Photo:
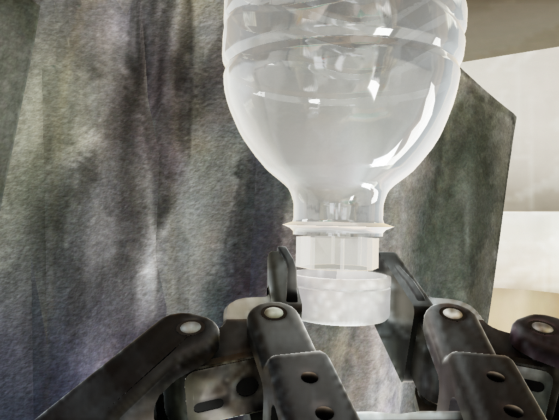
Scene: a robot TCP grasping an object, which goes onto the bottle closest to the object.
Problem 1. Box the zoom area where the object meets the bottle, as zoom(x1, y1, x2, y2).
zoom(270, 210, 420, 360)
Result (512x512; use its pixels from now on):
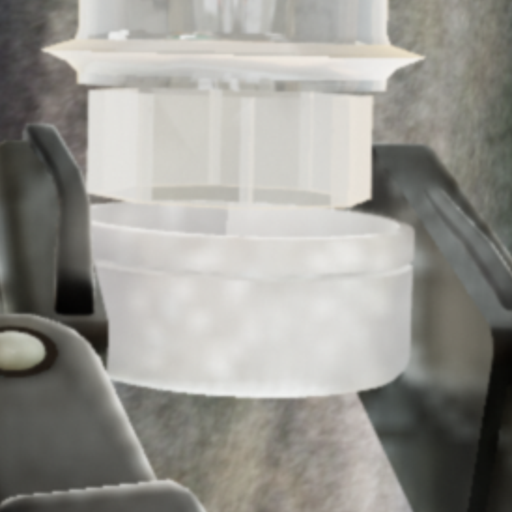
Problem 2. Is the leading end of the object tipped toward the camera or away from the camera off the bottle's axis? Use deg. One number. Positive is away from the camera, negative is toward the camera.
-1
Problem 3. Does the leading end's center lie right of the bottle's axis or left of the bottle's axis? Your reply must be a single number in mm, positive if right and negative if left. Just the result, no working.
0.7
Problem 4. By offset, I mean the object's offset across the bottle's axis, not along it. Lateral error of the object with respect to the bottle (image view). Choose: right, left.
Right
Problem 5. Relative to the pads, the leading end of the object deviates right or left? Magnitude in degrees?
Right, 1°
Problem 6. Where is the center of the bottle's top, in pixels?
[229, 196]
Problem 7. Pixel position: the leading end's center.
[237, 218]
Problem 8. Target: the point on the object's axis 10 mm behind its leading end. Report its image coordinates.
[234, 339]
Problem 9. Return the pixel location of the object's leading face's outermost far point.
[237, 201]
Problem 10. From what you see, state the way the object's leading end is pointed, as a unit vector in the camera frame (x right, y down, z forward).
[0.03, -1.00, 0.01]
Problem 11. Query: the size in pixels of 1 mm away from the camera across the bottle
1.0
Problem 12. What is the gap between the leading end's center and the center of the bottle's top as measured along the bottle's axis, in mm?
1.8 mm
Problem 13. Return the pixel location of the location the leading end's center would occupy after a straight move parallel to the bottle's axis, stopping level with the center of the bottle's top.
[237, 196]
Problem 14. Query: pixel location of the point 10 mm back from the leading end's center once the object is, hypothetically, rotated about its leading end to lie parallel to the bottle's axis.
[235, 339]
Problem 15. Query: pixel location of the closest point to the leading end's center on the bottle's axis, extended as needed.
[229, 218]
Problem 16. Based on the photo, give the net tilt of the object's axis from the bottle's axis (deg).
1°
